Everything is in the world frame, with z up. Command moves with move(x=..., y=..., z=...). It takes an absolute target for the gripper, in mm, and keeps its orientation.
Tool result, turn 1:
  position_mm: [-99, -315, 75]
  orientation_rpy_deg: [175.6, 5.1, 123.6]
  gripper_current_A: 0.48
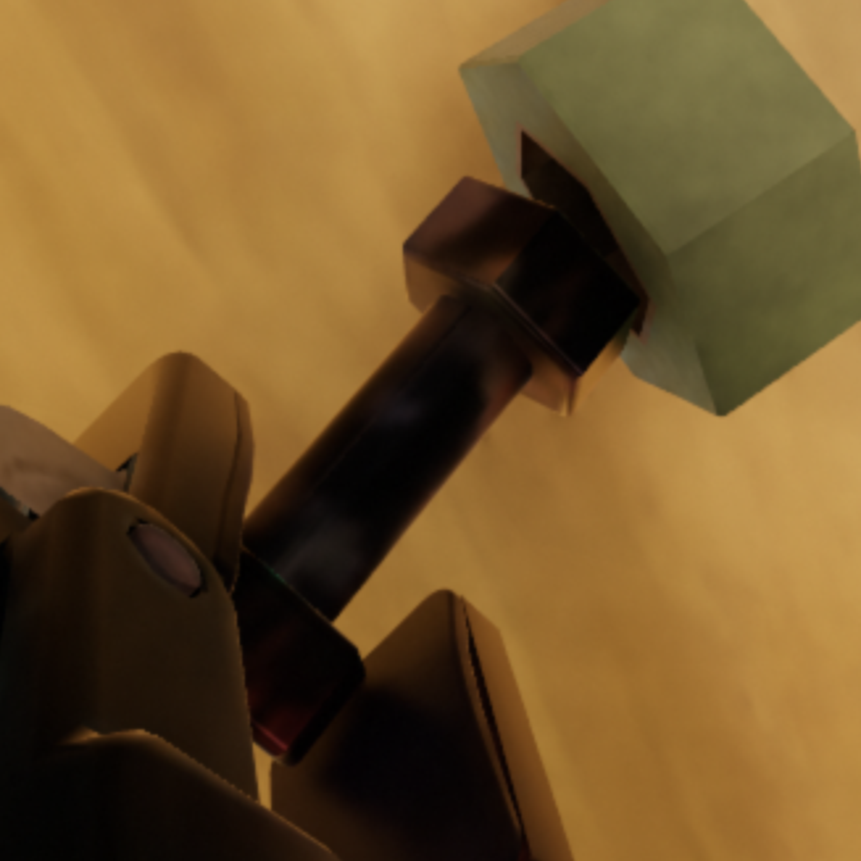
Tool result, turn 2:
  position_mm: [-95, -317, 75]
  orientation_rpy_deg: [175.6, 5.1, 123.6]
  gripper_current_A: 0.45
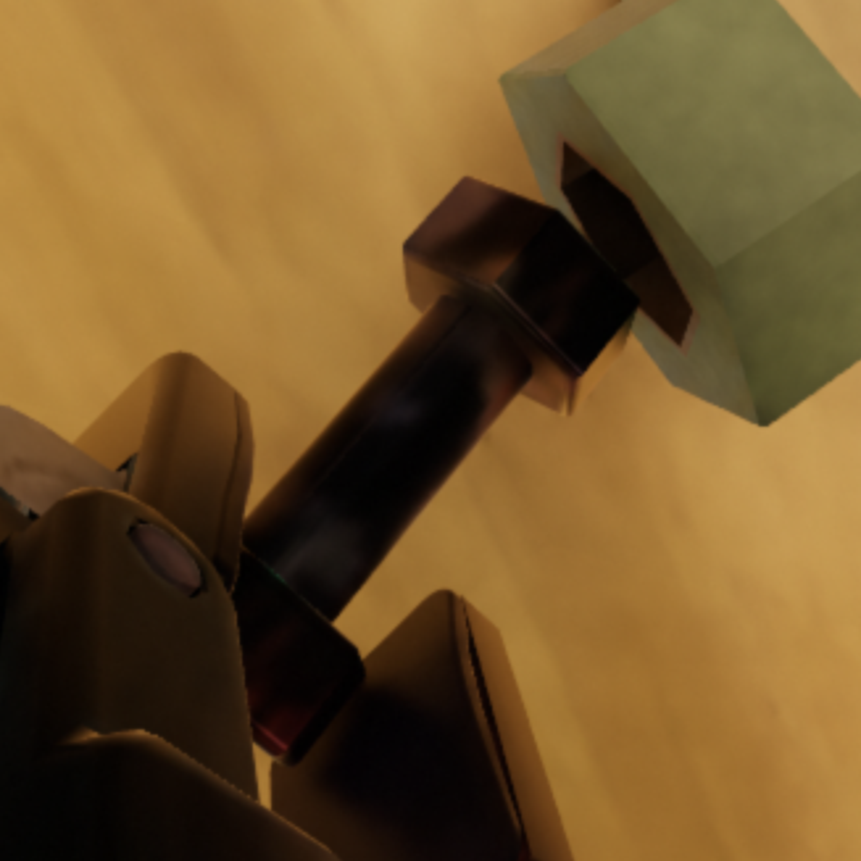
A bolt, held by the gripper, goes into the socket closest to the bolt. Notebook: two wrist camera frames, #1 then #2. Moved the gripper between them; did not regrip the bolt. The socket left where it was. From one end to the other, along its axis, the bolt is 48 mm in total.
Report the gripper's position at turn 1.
[-99, -315, 75]
